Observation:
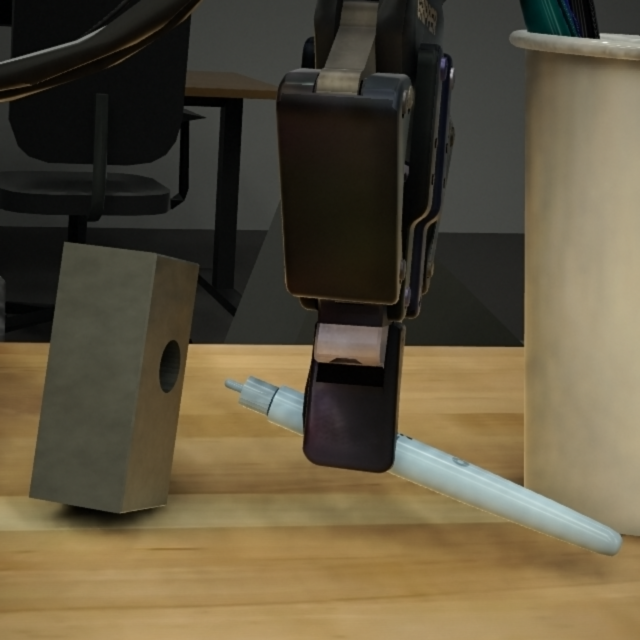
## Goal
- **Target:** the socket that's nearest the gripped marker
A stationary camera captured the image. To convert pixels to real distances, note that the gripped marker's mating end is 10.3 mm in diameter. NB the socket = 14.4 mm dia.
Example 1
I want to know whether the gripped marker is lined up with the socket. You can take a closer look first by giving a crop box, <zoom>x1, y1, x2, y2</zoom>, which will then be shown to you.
<zoom>100, 240, 320, 460</zoom>
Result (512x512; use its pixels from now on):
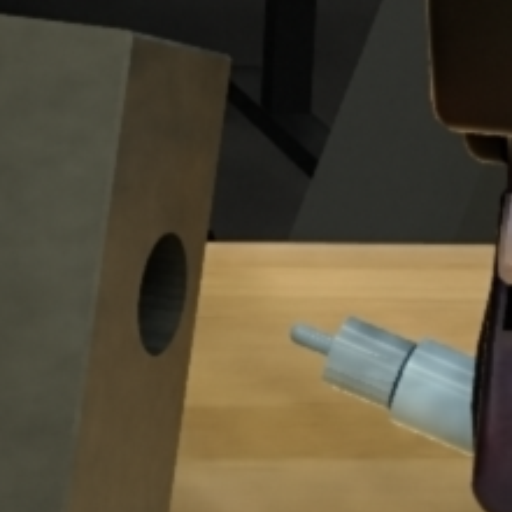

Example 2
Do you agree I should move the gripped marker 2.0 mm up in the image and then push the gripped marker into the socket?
Not yet. Swing the gripped marker's back end 14.2° up in the image and 7.1° toward the camera, pivoting on its leading end. Then make that move, and guide it straight in.

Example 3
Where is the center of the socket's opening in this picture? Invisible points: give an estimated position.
(162, 294)

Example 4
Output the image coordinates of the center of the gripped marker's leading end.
(290, 330)

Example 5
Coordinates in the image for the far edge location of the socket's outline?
(185, 297)

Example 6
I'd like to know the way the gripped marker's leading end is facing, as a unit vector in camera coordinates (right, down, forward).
[-0.91, -0.37, 0.17]

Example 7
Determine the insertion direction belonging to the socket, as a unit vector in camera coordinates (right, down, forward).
[-0.95, -0.13, 0.28]

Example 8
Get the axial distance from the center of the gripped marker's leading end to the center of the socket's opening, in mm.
16.1 mm

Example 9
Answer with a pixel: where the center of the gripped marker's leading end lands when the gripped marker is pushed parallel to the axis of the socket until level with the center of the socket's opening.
(160, 311)

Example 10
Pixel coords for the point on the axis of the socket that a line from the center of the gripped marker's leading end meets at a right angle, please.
(293, 313)

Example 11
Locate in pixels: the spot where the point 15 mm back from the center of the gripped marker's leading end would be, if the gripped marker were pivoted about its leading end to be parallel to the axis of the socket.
(414, 348)
